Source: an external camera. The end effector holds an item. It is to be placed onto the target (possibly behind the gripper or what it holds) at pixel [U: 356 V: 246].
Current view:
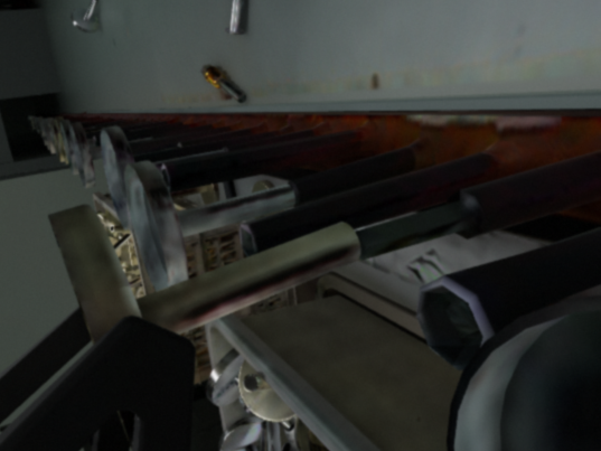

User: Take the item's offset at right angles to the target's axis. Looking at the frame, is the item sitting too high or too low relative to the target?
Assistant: Too high
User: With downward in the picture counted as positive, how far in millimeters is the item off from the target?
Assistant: -2.1 mm
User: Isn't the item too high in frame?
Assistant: Yes
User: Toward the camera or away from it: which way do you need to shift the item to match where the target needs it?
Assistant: Toward
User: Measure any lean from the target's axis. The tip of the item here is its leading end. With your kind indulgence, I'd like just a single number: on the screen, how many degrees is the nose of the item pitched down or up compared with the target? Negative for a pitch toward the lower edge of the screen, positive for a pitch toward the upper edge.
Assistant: +4.7°
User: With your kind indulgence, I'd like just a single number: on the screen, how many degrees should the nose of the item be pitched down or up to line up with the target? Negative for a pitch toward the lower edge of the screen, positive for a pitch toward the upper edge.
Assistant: -4.7°
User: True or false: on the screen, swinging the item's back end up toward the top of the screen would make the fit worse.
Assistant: False
